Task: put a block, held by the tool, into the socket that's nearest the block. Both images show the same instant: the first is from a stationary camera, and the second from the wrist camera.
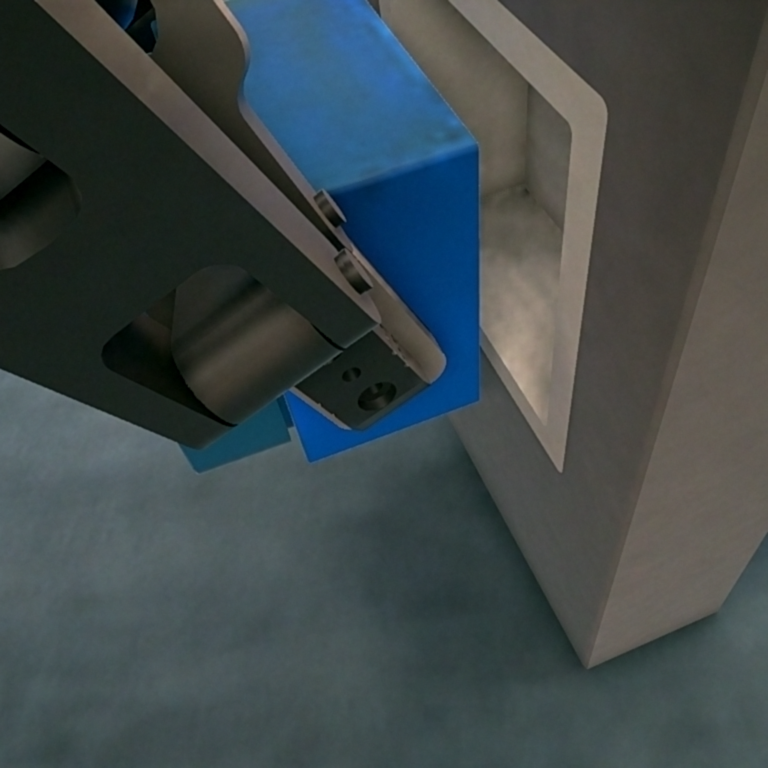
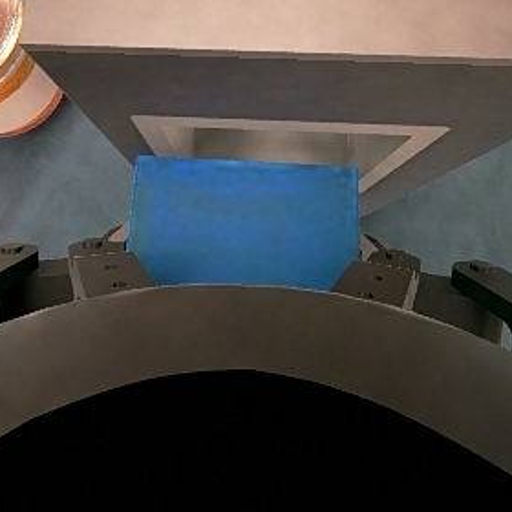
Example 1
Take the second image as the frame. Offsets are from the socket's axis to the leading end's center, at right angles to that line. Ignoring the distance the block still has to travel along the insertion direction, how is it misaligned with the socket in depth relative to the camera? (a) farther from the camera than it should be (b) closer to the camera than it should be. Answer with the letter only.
a
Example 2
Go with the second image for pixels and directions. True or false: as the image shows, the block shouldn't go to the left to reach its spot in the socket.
True
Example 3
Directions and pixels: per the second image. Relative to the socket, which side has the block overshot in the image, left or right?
Left
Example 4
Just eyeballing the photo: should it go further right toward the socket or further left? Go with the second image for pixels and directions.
It should go further right.
